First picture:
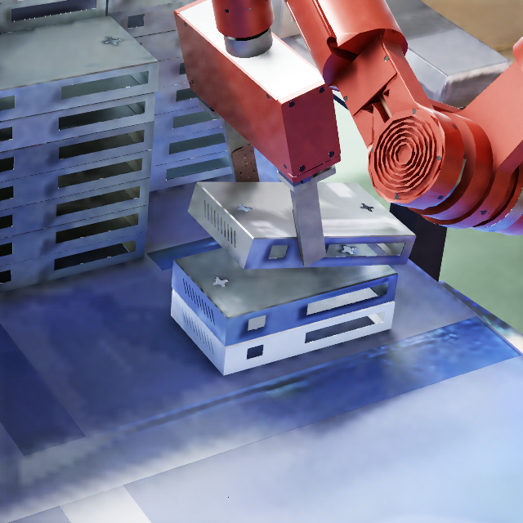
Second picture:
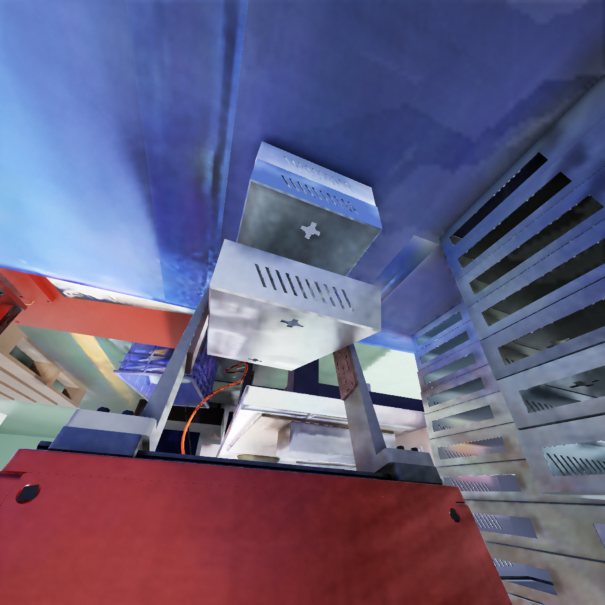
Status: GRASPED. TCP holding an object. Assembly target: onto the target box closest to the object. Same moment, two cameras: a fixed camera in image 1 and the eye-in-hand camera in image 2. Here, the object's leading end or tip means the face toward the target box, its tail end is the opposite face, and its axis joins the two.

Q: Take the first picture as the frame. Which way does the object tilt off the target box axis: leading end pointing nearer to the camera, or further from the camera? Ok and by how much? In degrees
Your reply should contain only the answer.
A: nearer, 7°
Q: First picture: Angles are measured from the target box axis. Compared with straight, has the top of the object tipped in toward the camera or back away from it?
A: It has tipped 7 degrees back away from the camera.
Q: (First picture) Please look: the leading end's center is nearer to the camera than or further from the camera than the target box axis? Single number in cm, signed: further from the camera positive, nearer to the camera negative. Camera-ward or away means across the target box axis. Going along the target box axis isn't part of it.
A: 0.2
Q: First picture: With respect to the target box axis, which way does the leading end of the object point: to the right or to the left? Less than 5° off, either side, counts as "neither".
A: left
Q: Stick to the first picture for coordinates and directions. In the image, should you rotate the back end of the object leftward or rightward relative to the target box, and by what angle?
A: Leftward, 11°
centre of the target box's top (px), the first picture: (286, 266)
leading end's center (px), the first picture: (298, 238)
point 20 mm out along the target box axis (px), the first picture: (288, 245)
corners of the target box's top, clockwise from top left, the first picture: (172, 258), (340, 218), (398, 273), (227, 318)
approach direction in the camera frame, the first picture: [-0.08, 0.83, 0.55]
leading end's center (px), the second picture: (273, 313)
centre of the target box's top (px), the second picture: (282, 284)
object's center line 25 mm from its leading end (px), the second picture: (268, 342)
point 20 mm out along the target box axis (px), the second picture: (280, 302)
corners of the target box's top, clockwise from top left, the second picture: (249, 178), (383, 229), (299, 338), (218, 319)
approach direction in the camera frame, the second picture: [0.05, -0.79, 0.61]
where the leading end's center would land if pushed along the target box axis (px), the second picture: (277, 288)
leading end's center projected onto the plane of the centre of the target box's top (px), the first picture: (294, 266)
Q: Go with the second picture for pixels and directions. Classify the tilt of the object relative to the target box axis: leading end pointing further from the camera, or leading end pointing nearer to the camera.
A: nearer
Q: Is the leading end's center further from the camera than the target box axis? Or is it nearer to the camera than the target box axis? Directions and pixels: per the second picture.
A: further
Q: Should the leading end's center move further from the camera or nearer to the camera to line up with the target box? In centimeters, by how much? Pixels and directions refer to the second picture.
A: nearer, 0.6 cm
